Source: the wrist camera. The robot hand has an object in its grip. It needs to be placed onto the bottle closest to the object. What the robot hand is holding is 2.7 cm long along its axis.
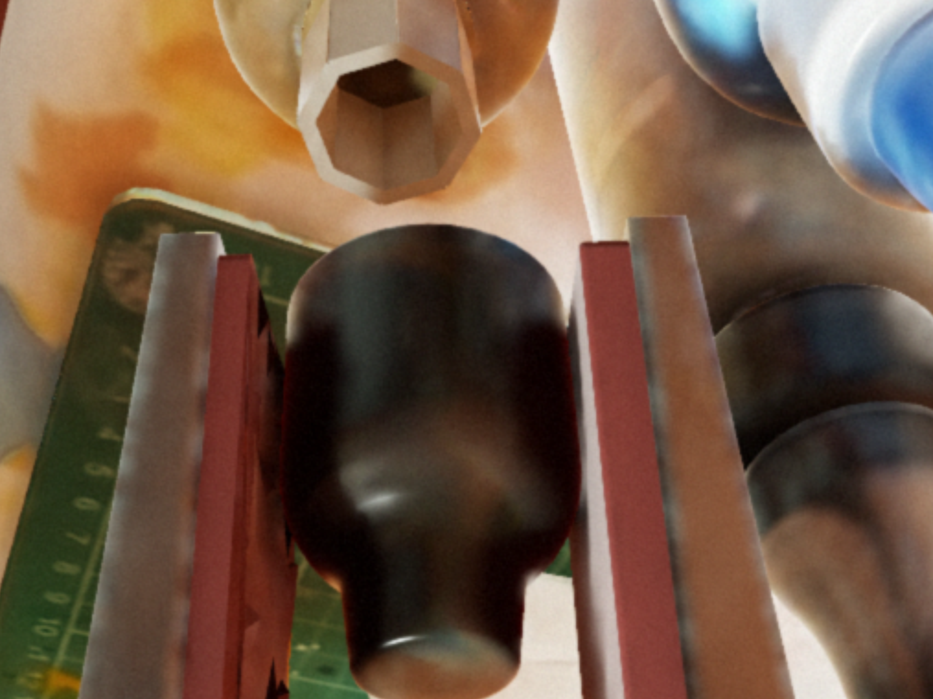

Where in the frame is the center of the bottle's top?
(389, 127)
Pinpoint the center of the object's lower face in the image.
(425, 319)
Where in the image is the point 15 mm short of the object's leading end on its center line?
(431, 498)
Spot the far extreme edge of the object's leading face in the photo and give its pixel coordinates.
(427, 403)
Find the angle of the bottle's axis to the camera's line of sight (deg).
29
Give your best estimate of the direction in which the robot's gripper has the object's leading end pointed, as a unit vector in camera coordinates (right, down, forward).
[-0.02, -0.78, 0.62]
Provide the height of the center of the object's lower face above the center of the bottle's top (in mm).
21
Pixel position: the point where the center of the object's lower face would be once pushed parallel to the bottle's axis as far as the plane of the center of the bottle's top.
(418, 164)
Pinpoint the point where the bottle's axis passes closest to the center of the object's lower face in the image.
(392, 279)
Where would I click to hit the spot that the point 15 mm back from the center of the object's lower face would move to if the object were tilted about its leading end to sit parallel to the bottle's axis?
(433, 471)
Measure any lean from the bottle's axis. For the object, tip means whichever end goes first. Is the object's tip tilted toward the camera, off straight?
Yes.
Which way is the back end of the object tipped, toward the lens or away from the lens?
Away from the lens
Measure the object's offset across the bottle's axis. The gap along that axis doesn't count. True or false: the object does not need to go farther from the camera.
True
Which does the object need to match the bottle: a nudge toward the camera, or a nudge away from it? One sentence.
It needs a nudge toward the camera.
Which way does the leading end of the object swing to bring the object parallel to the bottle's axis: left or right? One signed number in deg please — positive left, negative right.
1
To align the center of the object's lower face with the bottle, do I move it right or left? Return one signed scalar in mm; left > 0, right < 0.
2
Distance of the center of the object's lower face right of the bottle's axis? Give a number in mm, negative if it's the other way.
2
